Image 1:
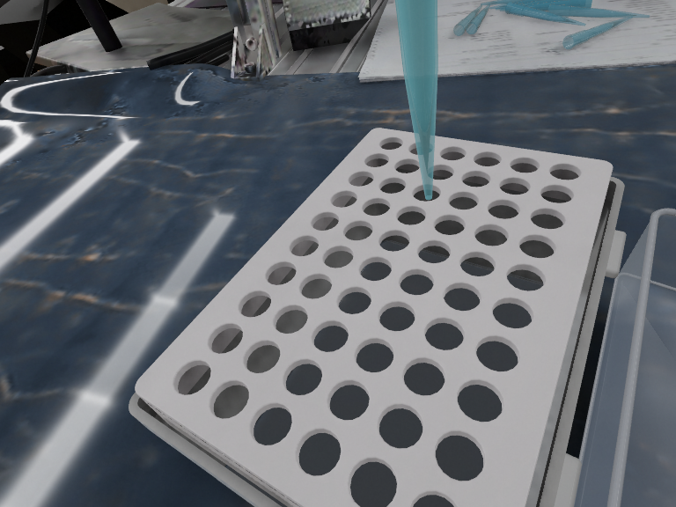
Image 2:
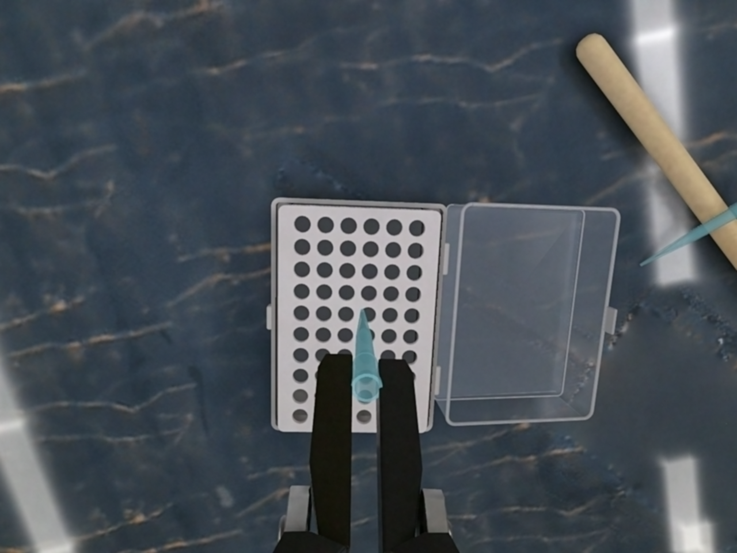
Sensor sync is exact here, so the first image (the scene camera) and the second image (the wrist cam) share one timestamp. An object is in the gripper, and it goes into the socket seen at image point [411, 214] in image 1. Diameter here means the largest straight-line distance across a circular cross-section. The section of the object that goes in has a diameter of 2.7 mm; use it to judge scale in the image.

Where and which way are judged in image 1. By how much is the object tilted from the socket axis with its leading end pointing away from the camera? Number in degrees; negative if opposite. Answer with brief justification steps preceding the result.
Leading end at (428, 197)
30 mm back along its center line: (421, 73)
If it were straight, that would be at (428, 68)
The difference has a component of 4.5 px closer to the camera
At about 2.24 px/mm, that's 4.5 / 2.24 = 2.0 mm
Its tail end leans asin(2.0 / 30) = 4° that way, so its leading end points farther from the camera
So: 4
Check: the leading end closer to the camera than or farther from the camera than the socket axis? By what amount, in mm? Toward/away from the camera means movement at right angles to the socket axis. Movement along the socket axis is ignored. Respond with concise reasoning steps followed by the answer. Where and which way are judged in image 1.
Image 1: leading end at (428, 197), socket at (411, 214)
Image 2: leading end at (362, 310), socket at (346, 292)
Let g be the gap along the axis, d the offset away from image 1's camera, and s the offset to the right in image 1
s ≈ 4.4 mm
In image 1 it looks 3.8 mm out along the axis: 0.76 g + 0.65 d - 0.02 s = 3.8
In image 2 it looks 7.9 mm out along the axis: 0.21 g - 0.91 d - 0.36 s = 7.9
Solving: g = 11.7 mm, d = -7.7 mm
So: closer, 7.7 mm
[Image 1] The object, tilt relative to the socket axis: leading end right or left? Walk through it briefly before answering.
Leading end at (428, 197)
30 mm back along its center line: (421, 73)
If it were straight, that would be at (428, 68)
The difference has a component of 7.5 px left
At about 5.62 px/mm, that's 7.5 / 5.62 = 1.3 mm
Its tail end leans asin(1.3 / 30) = 2° that way, so its leading end points right
So: right
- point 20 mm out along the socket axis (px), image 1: (408, 149)
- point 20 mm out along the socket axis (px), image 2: (346, 303)
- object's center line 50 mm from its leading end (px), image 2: (365, 359)
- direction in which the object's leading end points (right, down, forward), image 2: [-0.03, -0.25, 0.97]
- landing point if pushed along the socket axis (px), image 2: (361, 304)
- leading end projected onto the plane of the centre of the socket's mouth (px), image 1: (428, 234)
